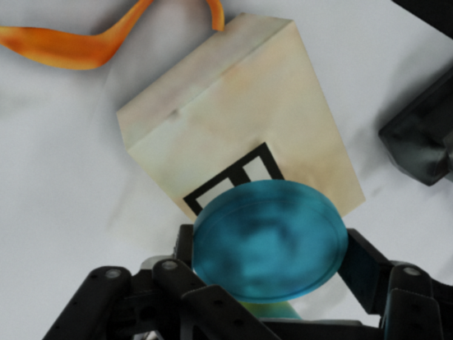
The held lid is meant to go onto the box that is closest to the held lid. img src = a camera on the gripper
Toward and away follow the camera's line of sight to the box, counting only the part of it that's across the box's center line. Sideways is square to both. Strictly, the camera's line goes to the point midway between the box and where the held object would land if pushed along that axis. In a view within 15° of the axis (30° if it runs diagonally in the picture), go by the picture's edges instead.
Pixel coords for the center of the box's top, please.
[267, 180]

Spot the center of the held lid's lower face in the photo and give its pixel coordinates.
[265, 241]

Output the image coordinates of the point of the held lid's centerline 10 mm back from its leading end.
[268, 256]

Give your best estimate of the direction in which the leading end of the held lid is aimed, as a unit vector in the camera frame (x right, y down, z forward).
[0.01, -0.59, 0.81]

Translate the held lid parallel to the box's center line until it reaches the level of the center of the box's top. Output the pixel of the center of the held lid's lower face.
[236, 200]

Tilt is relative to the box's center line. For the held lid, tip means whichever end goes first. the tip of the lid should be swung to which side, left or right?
left

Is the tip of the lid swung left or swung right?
It's swung right.

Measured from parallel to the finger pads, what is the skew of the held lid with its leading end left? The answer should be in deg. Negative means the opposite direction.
0
